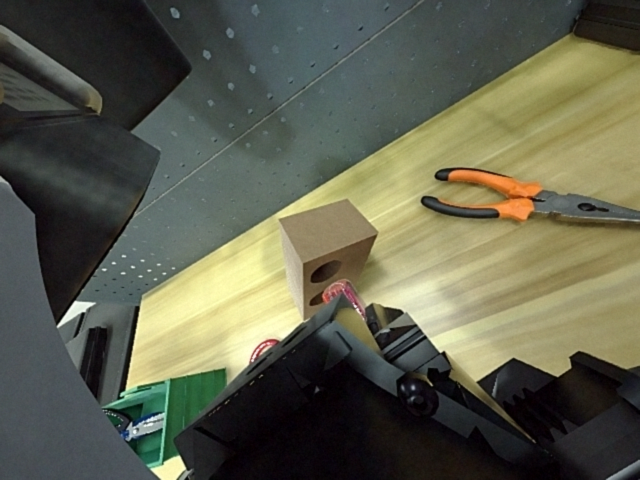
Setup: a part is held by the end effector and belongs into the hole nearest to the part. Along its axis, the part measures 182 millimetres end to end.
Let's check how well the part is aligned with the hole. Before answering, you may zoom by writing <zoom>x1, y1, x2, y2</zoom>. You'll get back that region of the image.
<zoom>280, 230, 380, 330</zoom>
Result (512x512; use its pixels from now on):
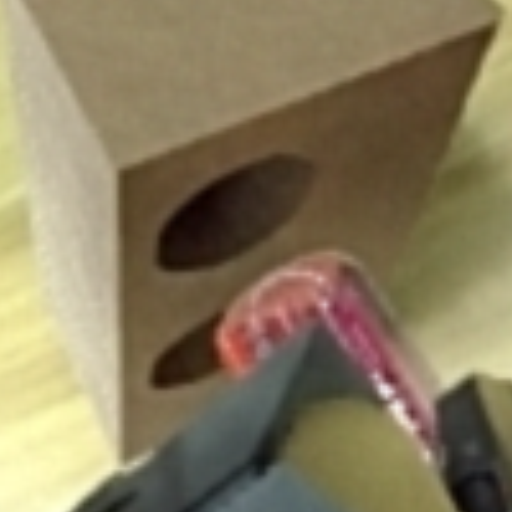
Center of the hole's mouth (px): [237, 215]
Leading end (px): [281, 293]
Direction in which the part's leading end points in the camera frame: [-0.47, -0.69, 0.56]
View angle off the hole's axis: 65°
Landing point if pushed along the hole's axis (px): [232, 213]
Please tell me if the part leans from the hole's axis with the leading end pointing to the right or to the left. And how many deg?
0°
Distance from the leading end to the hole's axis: 2 mm
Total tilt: 0°
